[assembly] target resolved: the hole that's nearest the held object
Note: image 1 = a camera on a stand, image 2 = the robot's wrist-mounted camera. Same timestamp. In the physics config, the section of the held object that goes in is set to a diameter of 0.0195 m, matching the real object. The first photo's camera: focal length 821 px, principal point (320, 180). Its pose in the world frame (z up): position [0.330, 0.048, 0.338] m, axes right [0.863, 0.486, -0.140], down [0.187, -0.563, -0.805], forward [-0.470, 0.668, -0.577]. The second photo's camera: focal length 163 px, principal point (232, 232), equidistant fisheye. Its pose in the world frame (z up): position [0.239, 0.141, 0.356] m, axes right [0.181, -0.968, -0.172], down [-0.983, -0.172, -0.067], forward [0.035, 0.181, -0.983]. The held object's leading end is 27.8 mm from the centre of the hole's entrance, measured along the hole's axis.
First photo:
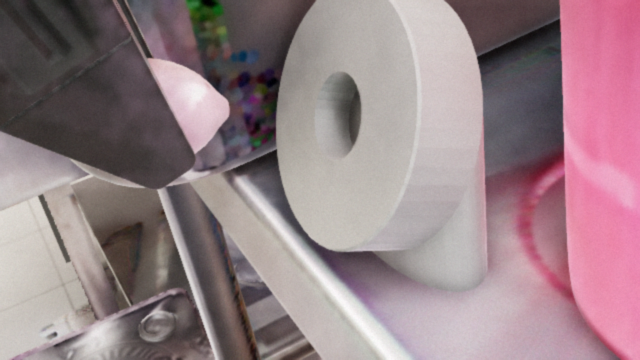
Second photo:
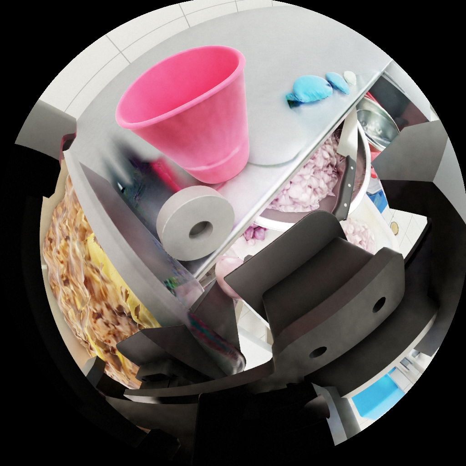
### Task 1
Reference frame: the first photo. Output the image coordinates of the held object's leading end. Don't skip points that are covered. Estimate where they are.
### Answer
(228, 108)
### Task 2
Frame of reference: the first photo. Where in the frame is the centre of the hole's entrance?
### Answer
(336, 116)
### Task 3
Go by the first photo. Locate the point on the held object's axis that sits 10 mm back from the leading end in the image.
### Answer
(184, 111)
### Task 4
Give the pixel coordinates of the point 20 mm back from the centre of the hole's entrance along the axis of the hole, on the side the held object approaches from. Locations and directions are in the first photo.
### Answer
(260, 110)
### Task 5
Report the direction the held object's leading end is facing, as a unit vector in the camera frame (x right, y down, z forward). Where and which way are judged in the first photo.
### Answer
[0.89, -0.10, 0.45]
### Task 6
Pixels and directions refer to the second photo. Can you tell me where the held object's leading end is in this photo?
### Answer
(218, 257)
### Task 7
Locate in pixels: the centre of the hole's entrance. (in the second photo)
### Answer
(201, 232)
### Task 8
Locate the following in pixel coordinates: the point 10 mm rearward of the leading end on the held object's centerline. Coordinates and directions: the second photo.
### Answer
(227, 267)
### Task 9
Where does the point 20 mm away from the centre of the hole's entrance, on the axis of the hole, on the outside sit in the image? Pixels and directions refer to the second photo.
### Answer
(213, 249)
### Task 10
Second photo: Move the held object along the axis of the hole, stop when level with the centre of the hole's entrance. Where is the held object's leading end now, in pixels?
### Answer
(201, 232)
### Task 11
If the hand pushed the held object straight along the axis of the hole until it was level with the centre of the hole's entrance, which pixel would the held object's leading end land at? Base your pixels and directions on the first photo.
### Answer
(336, 116)
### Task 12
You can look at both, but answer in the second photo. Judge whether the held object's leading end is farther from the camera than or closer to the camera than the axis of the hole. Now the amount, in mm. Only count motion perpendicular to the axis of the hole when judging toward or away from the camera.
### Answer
0 mm
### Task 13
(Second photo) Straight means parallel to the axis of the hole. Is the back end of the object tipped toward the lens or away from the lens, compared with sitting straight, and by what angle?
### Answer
Away from the lens, 7.6°
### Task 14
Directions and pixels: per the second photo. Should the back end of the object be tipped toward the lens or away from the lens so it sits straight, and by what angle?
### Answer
Toward the lens, 7.6°
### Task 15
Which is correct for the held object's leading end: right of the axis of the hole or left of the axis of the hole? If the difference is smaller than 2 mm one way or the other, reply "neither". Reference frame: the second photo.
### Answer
neither
